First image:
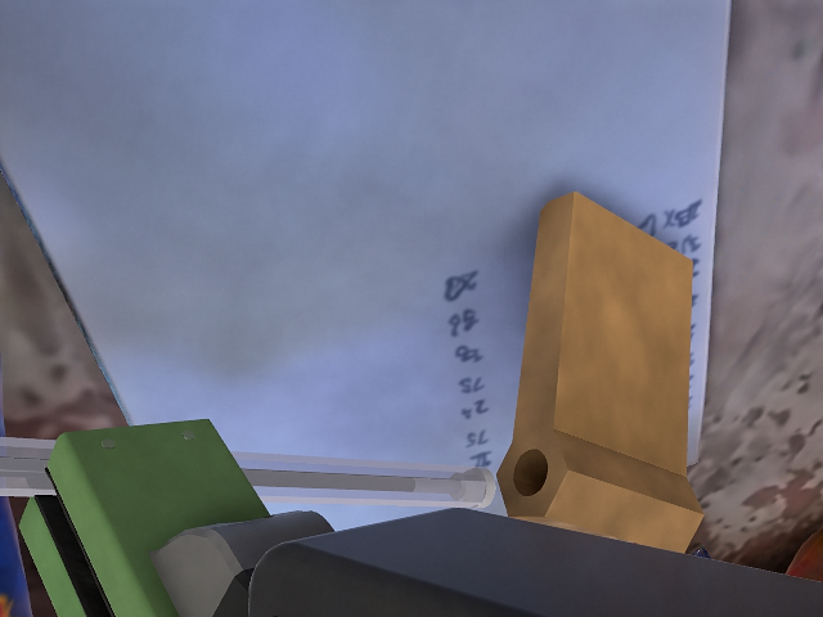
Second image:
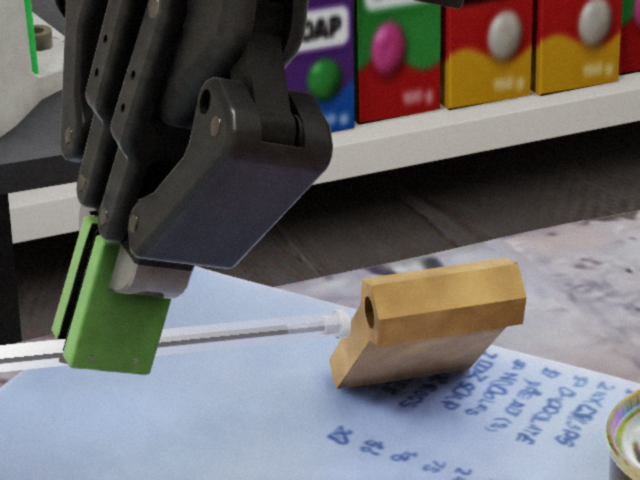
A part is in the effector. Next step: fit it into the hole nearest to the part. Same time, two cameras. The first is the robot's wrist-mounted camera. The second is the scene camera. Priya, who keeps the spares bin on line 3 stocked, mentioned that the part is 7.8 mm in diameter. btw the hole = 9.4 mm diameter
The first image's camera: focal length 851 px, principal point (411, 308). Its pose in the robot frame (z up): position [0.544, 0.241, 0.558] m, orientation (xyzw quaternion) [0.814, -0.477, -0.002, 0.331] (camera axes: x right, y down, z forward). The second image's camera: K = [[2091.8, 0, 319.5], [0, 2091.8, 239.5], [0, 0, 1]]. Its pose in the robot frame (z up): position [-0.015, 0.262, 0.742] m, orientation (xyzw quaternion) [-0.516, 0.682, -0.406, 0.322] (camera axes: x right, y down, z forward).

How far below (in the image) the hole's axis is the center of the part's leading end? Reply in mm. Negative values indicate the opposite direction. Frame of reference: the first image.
5.4

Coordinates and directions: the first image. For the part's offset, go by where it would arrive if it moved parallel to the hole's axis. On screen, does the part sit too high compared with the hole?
No

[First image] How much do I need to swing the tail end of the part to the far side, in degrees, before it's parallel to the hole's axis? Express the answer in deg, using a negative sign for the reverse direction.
2

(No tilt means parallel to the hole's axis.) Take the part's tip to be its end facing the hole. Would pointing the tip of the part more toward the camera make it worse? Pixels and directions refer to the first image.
No

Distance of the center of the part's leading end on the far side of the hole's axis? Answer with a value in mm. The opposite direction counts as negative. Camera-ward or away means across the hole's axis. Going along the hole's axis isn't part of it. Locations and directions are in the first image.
2.3

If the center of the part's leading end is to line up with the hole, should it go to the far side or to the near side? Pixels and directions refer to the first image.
Near side

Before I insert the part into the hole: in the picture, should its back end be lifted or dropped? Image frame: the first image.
Lifted

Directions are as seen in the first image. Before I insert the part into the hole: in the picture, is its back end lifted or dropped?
Dropped

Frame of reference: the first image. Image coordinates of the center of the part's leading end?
(484, 487)

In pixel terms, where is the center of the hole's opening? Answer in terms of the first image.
(530, 472)

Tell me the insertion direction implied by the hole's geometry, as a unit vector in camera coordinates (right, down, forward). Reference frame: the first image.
[0.78, 0.33, 0.54]

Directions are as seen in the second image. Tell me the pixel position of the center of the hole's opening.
(369, 312)

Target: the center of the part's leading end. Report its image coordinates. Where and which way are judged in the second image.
(346, 323)

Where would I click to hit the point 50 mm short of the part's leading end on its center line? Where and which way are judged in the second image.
(175, 340)

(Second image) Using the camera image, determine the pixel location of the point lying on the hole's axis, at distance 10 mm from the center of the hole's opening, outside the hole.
(335, 317)

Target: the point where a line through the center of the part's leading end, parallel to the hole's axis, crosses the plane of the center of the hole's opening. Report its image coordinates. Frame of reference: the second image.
(375, 319)

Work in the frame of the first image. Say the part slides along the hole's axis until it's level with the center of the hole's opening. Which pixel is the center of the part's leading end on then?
(515, 496)

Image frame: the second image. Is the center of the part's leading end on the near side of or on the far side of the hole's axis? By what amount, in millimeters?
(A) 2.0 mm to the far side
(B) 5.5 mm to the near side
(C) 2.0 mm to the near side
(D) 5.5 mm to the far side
B
